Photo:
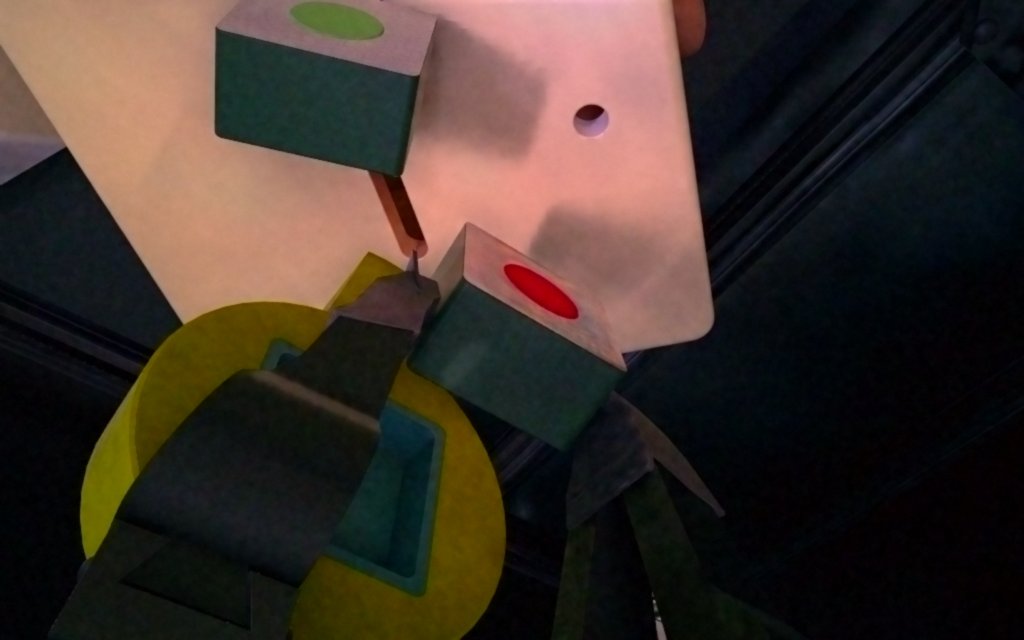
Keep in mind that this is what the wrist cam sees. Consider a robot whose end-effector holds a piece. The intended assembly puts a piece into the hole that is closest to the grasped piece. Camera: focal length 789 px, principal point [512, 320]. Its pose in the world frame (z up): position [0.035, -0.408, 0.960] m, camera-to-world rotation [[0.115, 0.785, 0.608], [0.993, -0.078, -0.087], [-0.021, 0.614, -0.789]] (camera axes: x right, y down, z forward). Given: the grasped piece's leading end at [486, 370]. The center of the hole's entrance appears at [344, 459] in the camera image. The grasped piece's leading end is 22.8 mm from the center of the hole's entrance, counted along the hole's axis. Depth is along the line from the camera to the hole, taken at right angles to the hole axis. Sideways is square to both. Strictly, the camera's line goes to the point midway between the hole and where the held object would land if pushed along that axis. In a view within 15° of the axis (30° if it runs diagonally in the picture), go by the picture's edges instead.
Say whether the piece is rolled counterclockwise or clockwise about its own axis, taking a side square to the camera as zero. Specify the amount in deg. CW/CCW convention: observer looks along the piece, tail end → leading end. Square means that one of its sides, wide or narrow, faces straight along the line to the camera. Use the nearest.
Counterclockwise, 15.6 degrees

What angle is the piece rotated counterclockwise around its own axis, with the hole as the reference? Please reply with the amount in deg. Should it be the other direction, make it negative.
-4.9

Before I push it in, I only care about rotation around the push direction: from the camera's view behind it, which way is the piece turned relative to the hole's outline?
Clockwise

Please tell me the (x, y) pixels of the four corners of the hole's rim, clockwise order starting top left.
[283, 349], [435, 432], [413, 581], [223, 494]

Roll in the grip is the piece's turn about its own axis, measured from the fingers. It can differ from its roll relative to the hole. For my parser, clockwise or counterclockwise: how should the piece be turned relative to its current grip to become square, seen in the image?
counterclockwise

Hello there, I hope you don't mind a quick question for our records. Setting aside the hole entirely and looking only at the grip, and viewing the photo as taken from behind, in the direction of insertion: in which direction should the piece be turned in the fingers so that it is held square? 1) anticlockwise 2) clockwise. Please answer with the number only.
1

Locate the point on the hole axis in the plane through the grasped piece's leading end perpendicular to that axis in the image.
[406, 394]

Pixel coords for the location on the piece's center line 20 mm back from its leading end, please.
[538, 296]

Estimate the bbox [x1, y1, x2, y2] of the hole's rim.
[223, 349, 435, 581]

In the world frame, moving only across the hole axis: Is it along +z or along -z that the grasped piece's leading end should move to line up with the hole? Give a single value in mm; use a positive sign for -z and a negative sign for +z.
-19.0

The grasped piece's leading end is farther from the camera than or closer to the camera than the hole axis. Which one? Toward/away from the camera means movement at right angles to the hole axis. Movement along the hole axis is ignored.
Farther

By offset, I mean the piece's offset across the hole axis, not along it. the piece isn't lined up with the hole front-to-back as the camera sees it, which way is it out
back, away from the camera

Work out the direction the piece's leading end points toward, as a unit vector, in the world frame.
[0.75, -0.62, 0.24]

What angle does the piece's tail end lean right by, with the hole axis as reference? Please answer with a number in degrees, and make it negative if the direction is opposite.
-9.5

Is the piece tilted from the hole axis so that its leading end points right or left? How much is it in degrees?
Right, 9.5 degrees

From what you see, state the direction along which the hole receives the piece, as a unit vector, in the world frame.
[0.72, -0.70, 0.00]

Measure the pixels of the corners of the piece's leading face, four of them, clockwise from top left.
[417, 295], [551, 370], [566, 456], [403, 369]

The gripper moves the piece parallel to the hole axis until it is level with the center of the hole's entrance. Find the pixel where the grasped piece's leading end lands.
[426, 428]

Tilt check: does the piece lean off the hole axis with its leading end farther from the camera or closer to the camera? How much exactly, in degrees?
Closer, 10.8 degrees

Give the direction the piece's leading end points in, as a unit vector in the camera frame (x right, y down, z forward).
[-0.54, 0.78, 0.32]

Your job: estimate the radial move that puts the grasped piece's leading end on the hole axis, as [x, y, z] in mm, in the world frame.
[-12.1, -12.5, 19.0]

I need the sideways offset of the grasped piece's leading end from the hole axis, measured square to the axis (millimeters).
25.8 mm

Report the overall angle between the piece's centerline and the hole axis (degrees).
14.4 degrees
